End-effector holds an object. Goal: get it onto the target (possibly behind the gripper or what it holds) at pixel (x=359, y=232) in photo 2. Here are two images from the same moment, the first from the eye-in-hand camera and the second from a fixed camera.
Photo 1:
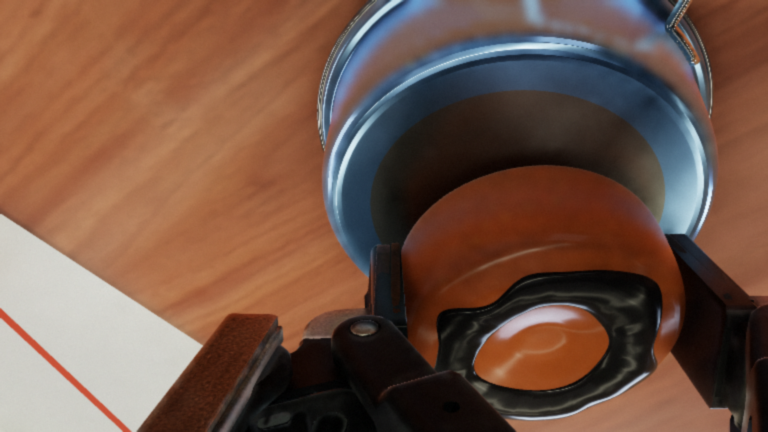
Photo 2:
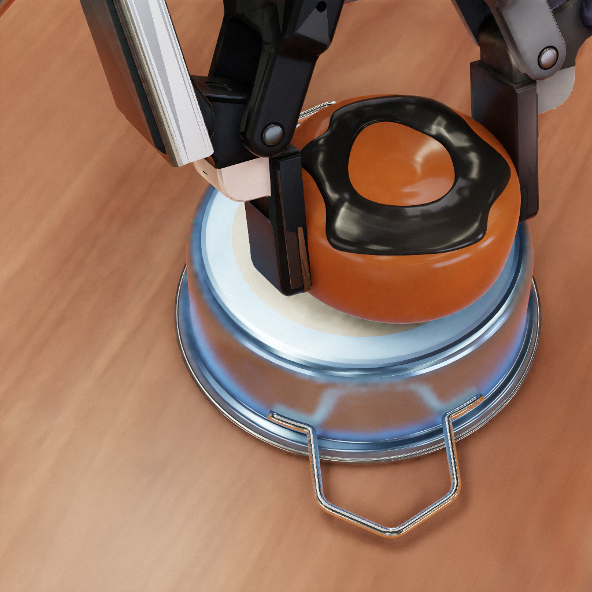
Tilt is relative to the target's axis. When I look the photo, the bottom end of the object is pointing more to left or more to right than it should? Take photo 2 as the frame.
left
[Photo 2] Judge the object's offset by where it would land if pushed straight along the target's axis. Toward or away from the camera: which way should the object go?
Away from the camera
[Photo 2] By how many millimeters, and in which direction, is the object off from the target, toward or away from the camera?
6.5 mm toward the camera
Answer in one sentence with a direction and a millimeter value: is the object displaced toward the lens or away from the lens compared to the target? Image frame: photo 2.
It is displaced 6.5 mm toward the lens.
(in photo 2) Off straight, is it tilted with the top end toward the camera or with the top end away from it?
Top away
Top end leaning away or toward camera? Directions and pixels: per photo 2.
away
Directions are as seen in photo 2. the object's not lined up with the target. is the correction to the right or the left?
to the left
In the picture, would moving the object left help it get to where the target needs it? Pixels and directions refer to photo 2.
Yes
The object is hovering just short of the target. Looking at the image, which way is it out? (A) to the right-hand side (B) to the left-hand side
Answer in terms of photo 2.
A
